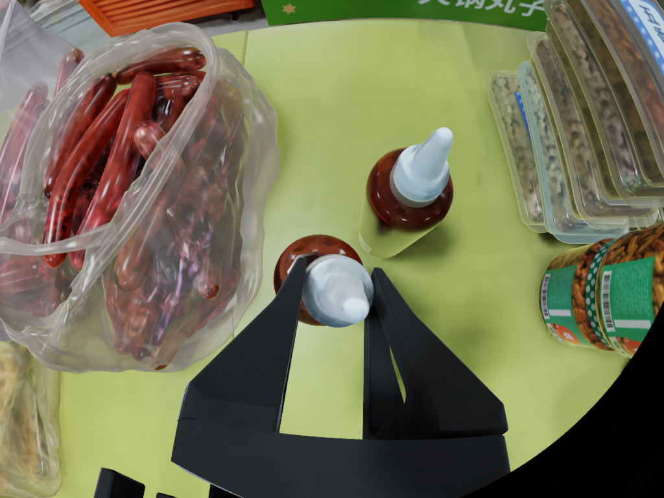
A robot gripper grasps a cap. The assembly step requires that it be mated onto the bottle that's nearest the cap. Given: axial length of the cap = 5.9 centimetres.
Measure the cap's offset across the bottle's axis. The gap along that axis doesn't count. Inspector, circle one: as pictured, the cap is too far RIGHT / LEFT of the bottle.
Right
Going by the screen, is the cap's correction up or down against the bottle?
The correction is up on the screen.
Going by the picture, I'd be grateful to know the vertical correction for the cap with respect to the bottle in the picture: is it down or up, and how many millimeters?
Up, 5 mm
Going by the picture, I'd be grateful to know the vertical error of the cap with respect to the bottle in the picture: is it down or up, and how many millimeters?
Down, 5 mm
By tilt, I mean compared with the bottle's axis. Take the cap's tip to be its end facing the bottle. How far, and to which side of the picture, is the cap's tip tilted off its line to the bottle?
9° to the left
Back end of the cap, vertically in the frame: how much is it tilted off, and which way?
9°, down
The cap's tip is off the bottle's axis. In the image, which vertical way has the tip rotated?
Up
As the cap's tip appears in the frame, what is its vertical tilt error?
Tip tilted up
